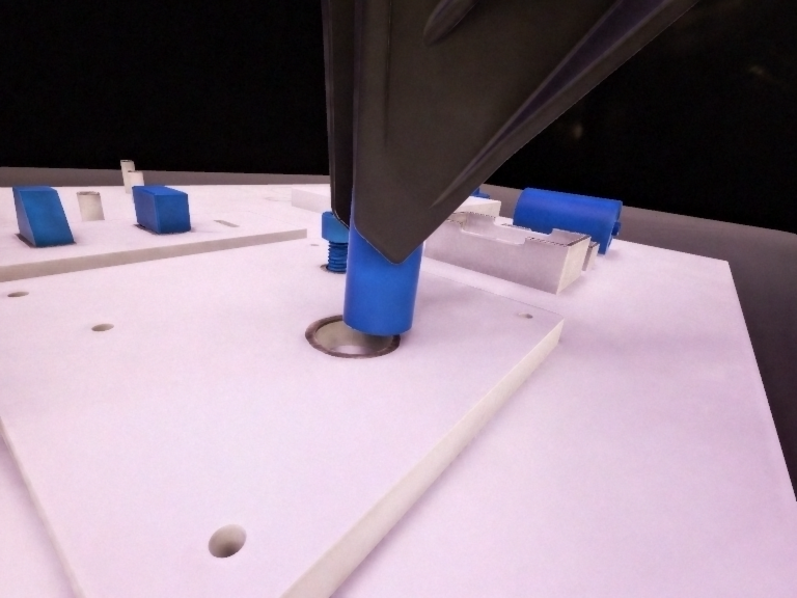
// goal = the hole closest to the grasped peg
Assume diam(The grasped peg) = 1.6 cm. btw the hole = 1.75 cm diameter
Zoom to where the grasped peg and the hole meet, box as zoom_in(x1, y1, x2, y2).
zoom_in(270, 200, 460, 390)
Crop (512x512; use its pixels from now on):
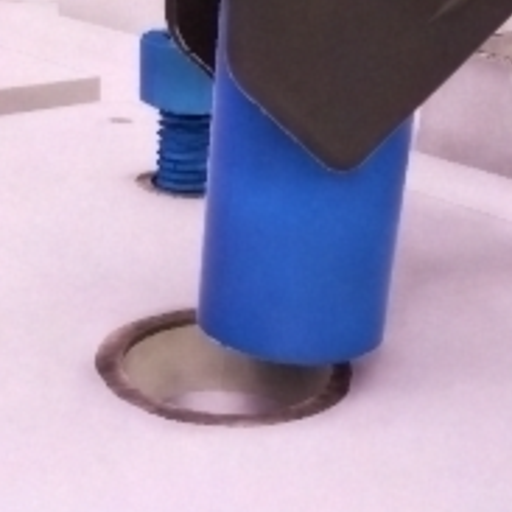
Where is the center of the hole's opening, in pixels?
(227, 361)
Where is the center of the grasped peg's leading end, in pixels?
(290, 328)
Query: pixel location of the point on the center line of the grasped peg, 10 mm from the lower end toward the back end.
(302, 216)
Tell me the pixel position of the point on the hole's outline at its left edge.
(121, 354)
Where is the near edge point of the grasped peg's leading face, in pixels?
(290, 367)
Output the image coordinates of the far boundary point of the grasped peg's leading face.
(290, 295)
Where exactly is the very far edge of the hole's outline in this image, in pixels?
(233, 317)
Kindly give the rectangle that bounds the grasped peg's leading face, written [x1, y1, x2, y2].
[196, 294, 383, 368]
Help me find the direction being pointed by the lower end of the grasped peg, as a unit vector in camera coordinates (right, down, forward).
[-0.12, 0.94, 0.31]
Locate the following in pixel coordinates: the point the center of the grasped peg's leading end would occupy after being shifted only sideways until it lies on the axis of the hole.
(229, 330)
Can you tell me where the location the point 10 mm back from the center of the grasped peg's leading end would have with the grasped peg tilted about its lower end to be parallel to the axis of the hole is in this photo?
(299, 218)
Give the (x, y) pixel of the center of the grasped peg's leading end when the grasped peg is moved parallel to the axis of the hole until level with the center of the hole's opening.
(287, 358)
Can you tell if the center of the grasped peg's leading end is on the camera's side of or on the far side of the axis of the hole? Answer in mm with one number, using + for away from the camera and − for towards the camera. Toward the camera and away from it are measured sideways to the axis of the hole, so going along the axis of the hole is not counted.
1.2
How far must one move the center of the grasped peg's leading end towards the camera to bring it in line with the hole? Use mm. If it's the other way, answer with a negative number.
1.2
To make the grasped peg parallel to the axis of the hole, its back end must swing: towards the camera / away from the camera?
towards
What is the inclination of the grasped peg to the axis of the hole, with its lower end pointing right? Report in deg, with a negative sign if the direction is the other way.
-1
